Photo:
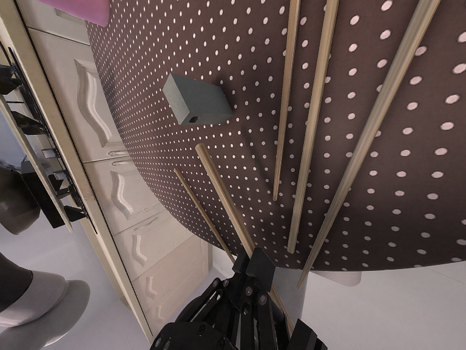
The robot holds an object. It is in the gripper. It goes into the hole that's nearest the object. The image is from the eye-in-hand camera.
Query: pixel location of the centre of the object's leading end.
(199, 144)
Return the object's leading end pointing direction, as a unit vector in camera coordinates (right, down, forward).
[-0.44, -0.90, 0.00]
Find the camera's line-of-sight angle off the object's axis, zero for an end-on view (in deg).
73
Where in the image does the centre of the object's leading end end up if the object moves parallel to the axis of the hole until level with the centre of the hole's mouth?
(185, 118)
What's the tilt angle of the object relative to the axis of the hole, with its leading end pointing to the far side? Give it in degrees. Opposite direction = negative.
0
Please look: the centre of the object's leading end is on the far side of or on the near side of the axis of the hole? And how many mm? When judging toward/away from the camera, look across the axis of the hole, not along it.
8 mm to the near side
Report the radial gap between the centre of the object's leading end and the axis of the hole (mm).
9
